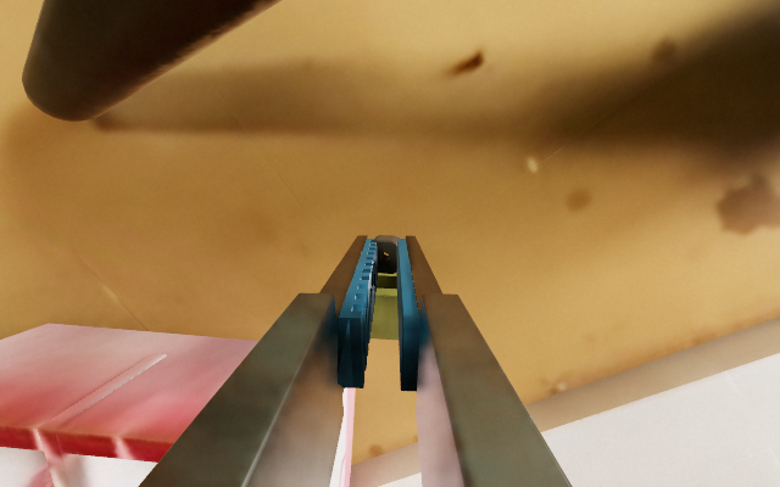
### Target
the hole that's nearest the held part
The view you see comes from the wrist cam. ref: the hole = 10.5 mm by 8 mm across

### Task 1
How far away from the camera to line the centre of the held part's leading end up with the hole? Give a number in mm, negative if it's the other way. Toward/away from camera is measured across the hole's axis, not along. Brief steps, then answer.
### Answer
Leading end at (386, 269), hole at (385, 281)
Gap along the axis ≈ 11.8 mm
Pushed straight in, it lands at (385, 293)
Its miss has a component of 11.2 px closer to the camera
Scale that way ≈ 1.7 px/mm
Offset = 11.2 / 1.7 = 6.6 mm
Answer: 6.6
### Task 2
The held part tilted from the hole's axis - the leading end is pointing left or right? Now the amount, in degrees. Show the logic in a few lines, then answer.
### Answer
Leading end at (386, 269)
10 mm back along its center line: (386, 244)
If it were straight, that would be at (386, 247)
The difference has a component of 0.6 px left
At about 2.85 px/mm, that's 0.6 / 2.85 = 0.2 mm
Its back end leans asin(0.2 / 10) = 1° that way, so its leading end points right
Answer: 1° right
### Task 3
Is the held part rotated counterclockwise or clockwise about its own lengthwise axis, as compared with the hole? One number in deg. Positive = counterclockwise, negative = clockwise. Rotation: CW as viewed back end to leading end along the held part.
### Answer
-6
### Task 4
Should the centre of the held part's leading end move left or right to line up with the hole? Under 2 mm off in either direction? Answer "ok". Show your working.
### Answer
Leading end at (386, 269), hole at (385, 281)
Gap along the axis ≈ 11.8 mm
Pushed straight in, it lands at (385, 293)
Its miss has a component of 0.6 px right
Scale that way ≈ 2.45 px/mm
Offset = 0.6 / 2.45 = 0.2 mm
Answer: ok
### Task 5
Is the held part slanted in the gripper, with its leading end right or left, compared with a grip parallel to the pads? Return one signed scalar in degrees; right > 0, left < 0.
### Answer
0
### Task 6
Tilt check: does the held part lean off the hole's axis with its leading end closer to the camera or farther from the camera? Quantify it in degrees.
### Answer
13° closer
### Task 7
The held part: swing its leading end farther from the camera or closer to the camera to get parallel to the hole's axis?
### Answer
Farther
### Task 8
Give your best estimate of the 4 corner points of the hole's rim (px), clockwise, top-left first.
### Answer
(373, 275), (398, 276), (397, 289), (371, 287)
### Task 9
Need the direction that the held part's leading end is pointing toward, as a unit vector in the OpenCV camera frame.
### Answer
[0.00, 0.94, 0.33]
